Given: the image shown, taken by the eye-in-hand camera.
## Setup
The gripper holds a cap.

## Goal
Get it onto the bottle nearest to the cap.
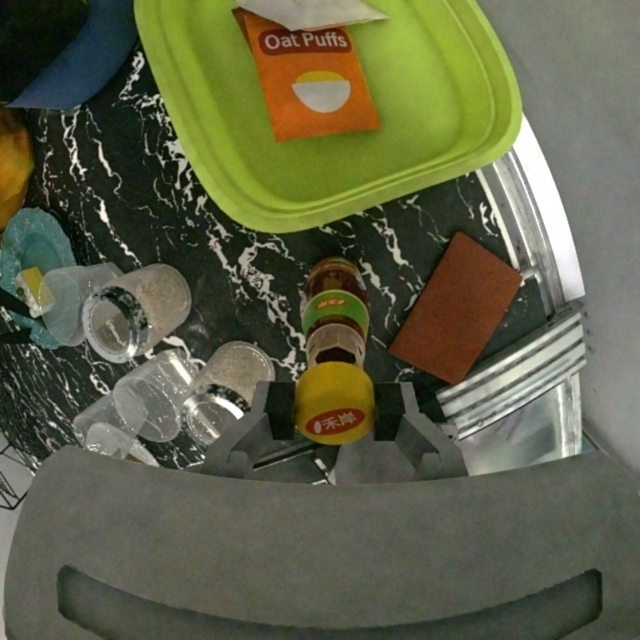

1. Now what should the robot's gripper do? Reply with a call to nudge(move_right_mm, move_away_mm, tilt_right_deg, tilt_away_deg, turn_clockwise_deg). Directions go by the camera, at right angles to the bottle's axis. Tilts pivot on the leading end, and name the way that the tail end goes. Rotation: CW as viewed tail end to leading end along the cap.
nudge(0.3, 0.1, -1, -11, 0)
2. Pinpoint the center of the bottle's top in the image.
[335, 368]
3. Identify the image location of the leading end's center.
[334, 391]
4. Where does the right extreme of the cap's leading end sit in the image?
[372, 390]
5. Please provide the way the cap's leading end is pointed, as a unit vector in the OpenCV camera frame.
[0.03, -0.50, 0.86]
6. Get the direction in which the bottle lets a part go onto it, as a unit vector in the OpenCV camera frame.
[0.04, -0.33, 0.94]
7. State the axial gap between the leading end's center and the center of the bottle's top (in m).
0.020 m
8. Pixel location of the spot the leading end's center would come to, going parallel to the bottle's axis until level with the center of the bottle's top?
[334, 368]
